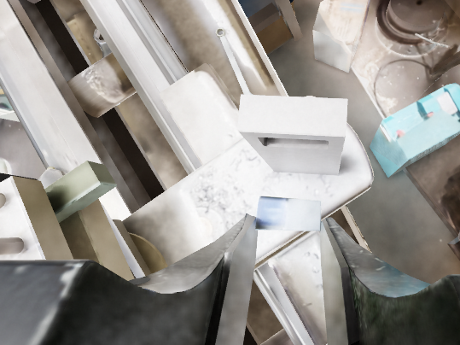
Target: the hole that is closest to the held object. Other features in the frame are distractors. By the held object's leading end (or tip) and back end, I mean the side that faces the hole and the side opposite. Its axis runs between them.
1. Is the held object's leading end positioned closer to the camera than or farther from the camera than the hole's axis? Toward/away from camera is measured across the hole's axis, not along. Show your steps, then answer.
Leading end at (290, 198), hole at (294, 143)
Gap along the axis ≈ 23.6 mm
Pushed straight in, it lands at (293, 149)
Its miss has a component of 6.2 px farther from the camera
Scale that way ≈ 0.55 px/mm
Offset = 6.2 / 0.55 = 11.3 mm
Final answer: farther
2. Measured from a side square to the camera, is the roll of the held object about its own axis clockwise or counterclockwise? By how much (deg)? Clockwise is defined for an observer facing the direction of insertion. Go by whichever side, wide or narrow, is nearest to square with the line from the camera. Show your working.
Across its leading end, its midline runs from (259, 196) to (320, 201)
Square to the camera, that would run from (259, 196) to (320, 201)
So it's rolled about 0°
Final answer: 0°
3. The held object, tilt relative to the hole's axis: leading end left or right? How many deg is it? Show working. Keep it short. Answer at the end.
Leading end at (290, 198)
10 mm back along its center line: (288, 220)
If it were straight, that would be at (288, 220)
The difference has a component of 0.1 px left
At about 2.15 px/mm, that's 0.1 / 2.15 = 0.0 mm
Its back end leans asin(0.0 / 10) = 0° that way
Final answer: 0°
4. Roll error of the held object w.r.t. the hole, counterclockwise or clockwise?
clockwise
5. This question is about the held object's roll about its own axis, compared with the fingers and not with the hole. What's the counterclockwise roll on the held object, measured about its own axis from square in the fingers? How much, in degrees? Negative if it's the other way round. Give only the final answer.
-1
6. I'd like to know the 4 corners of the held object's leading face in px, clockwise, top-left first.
(257, 195), (321, 200), (318, 201), (260, 197)
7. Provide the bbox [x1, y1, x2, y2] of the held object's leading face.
[257, 195, 321, 201]
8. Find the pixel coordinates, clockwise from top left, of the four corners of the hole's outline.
(256, 137), (328, 140), (328, 149), (263, 146)
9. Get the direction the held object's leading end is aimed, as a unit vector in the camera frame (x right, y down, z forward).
[0.07, -0.99, 0.09]
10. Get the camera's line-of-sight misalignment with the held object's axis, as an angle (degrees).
86
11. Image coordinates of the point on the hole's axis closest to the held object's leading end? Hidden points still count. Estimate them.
(290, 196)
